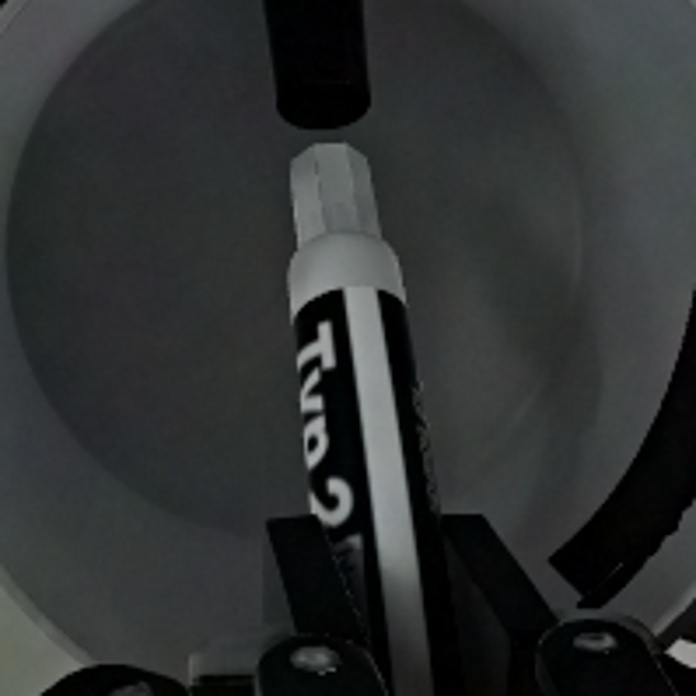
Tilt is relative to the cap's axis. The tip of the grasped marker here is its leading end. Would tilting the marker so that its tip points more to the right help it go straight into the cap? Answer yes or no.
yes
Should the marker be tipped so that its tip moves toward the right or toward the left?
Its tip should move toward the right.
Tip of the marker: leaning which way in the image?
Left
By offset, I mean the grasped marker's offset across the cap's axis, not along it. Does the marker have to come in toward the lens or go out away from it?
out
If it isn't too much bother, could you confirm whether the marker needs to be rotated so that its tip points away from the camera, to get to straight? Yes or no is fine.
No
